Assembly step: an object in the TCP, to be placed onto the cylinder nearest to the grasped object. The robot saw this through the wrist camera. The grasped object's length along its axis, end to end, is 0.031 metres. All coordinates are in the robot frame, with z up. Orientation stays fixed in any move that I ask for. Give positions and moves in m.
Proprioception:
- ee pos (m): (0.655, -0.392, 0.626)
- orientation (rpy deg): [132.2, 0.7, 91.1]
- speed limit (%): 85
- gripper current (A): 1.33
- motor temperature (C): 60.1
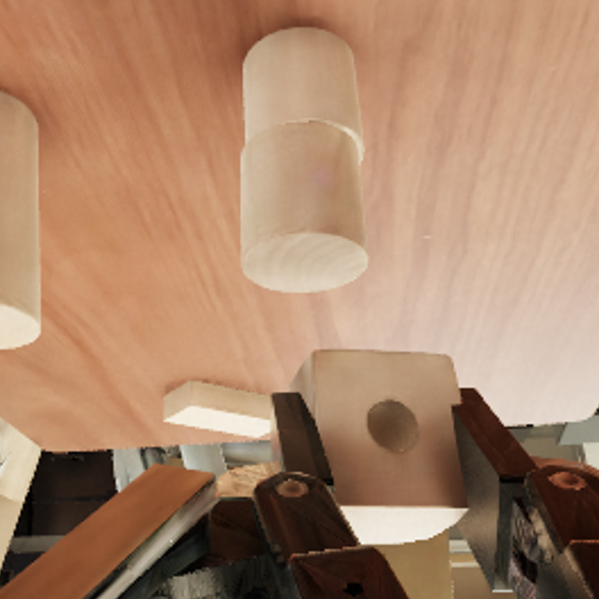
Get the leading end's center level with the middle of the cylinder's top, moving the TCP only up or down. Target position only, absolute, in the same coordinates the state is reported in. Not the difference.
(0.655, -0.392, 0.598)
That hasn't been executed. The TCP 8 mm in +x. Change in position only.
(0.008, 0.000, 0.000)
